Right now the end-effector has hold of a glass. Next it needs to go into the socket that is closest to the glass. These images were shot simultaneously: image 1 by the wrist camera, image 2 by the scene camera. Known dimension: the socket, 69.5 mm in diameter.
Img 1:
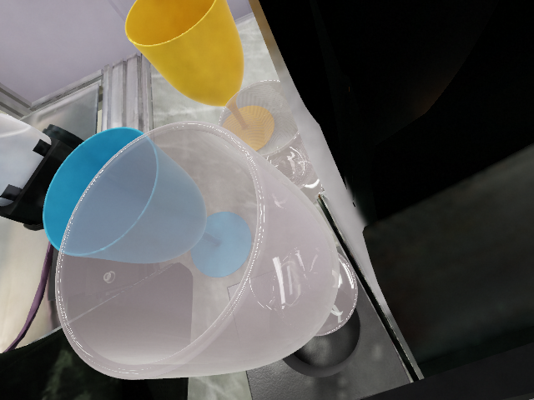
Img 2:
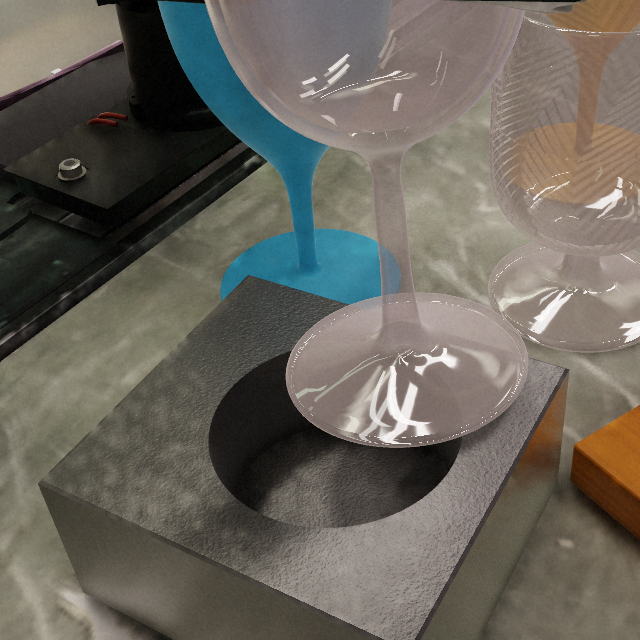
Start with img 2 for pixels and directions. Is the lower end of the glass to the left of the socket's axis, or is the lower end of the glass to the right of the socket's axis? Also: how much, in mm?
right, 20.9 mm
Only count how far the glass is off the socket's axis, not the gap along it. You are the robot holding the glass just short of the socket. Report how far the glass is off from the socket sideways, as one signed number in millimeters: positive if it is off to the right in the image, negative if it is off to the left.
+20.9 mm
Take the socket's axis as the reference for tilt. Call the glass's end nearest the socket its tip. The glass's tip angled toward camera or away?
toward
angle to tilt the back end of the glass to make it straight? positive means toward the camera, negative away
+4°
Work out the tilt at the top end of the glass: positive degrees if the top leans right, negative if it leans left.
-2°
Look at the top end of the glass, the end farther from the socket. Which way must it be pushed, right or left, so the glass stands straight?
Right
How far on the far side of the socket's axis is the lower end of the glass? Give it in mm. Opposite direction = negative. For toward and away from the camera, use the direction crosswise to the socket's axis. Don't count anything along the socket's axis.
16.2
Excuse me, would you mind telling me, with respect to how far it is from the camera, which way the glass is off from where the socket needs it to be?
Too far from the camera
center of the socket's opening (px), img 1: [312, 324]
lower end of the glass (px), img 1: [312, 287]
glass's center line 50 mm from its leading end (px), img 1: [294, 280]
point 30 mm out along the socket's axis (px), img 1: [306, 326]
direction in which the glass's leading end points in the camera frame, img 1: [0.37, 0.36, 0.86]
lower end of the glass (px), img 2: [405, 367]
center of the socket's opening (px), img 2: [334, 425]
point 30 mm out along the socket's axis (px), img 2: [325, 342]
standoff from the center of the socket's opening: 4.9 mm
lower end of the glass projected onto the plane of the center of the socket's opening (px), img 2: [406, 379]
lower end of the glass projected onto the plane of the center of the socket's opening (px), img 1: [312, 287]
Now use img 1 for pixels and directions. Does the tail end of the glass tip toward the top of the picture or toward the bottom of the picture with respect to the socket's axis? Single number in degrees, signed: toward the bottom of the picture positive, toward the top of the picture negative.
-1
